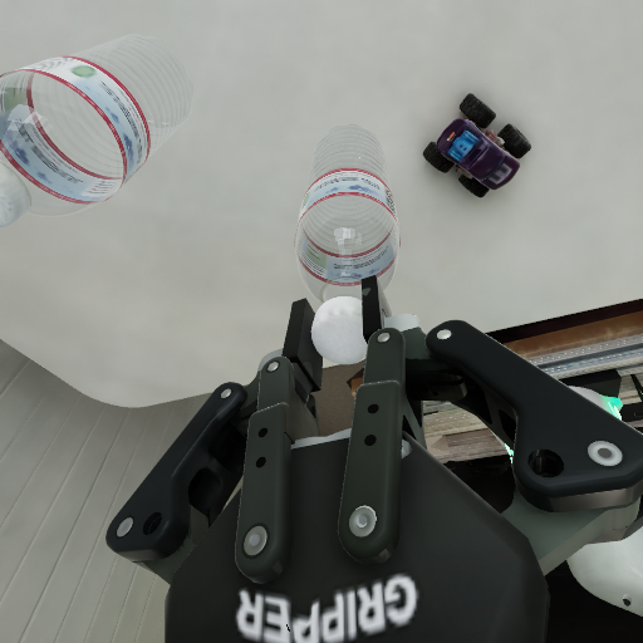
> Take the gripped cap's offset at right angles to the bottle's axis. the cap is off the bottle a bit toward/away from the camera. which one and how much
toward, 9 mm
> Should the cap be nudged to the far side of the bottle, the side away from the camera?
Yes
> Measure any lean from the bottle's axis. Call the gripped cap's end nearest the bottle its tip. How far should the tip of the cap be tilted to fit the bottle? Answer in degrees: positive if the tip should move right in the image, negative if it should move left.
-5°
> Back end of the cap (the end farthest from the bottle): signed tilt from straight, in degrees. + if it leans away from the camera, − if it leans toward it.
-18°
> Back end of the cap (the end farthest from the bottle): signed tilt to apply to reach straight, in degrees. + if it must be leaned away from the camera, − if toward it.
18°
